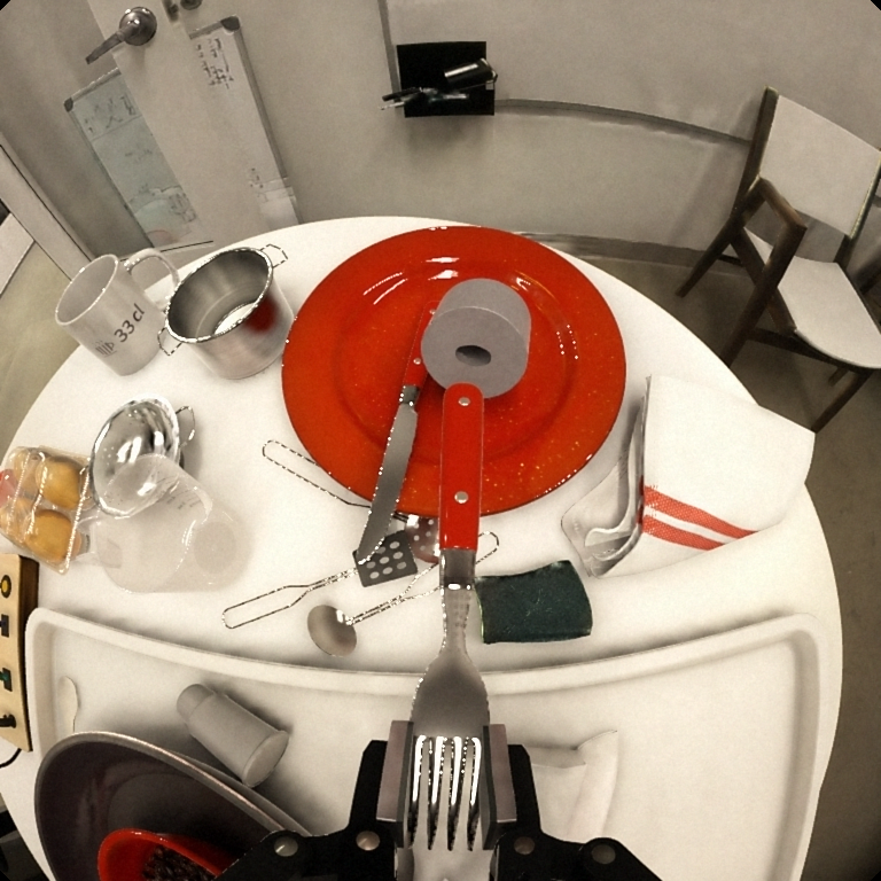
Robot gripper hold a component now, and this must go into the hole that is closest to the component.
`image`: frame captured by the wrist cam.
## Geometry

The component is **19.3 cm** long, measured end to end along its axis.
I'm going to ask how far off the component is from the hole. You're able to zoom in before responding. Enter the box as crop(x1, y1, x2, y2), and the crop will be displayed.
crop(340, 280, 560, 500)
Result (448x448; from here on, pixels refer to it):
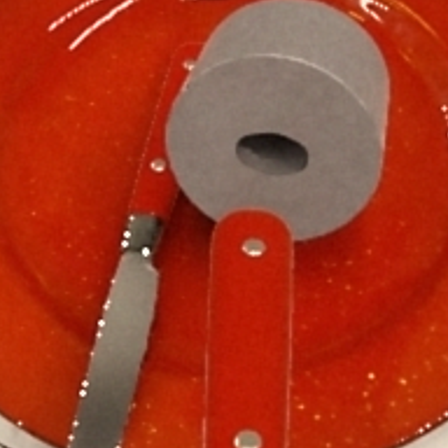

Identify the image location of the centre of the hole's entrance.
(271, 154)

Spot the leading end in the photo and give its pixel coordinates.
(253, 214)

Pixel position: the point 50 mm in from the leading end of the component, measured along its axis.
(247, 383)

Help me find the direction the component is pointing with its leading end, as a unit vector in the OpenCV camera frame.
[0.06, -0.76, 0.65]

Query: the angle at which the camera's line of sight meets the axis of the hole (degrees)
33°

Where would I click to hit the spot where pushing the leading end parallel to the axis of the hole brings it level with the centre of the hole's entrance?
(275, 141)

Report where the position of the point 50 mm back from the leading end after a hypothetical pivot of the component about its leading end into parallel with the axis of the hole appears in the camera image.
(207, 361)

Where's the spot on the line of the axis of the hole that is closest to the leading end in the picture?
(248, 229)

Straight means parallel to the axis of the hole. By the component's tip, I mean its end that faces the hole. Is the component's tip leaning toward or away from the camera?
It's leaning toward the camera.

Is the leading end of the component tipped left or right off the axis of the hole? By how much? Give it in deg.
left, 10°

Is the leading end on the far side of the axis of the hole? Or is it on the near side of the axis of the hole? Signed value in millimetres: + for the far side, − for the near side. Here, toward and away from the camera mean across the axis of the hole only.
-4.5
